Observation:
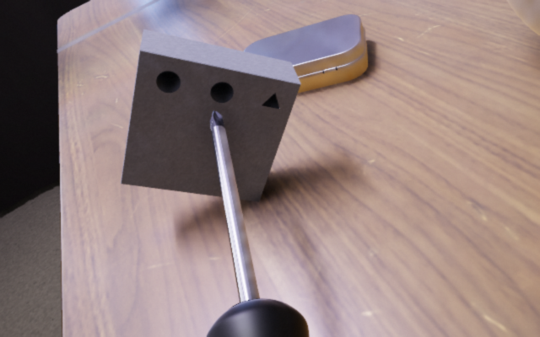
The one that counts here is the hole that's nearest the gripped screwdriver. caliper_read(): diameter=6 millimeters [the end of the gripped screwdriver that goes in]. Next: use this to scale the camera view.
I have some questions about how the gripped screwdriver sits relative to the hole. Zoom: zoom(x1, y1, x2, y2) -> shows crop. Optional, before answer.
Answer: zoom(150, 80, 250, 180)
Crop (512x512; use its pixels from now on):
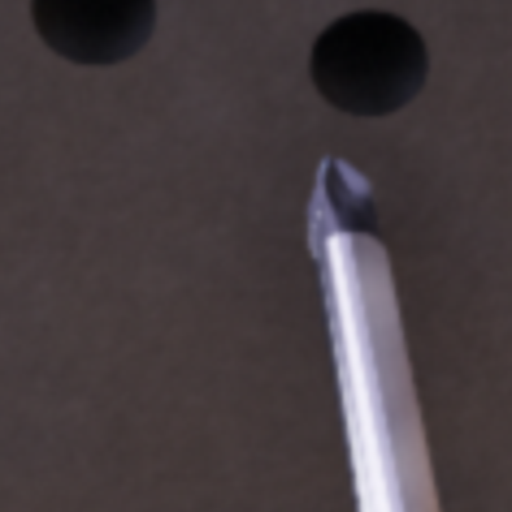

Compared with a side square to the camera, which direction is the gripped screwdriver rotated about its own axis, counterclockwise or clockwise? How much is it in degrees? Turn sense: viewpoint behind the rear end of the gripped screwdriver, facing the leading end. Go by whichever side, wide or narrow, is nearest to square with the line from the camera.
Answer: clockwise, 21°

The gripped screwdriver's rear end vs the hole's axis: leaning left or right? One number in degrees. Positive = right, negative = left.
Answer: 2

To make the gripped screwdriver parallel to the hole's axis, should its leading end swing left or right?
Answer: right

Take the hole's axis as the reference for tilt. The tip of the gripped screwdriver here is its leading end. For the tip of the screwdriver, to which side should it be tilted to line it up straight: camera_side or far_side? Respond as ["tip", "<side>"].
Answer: ["tip", "far_side"]

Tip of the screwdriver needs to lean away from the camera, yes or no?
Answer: Yes

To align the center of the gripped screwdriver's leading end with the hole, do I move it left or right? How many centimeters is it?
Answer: right, 0.44 cm

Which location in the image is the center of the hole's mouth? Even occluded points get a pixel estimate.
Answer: (369, 64)

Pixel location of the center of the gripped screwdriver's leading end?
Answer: (332, 164)

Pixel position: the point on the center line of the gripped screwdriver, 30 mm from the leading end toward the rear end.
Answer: (372, 385)

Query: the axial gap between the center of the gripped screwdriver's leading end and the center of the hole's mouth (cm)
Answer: 1.82 cm
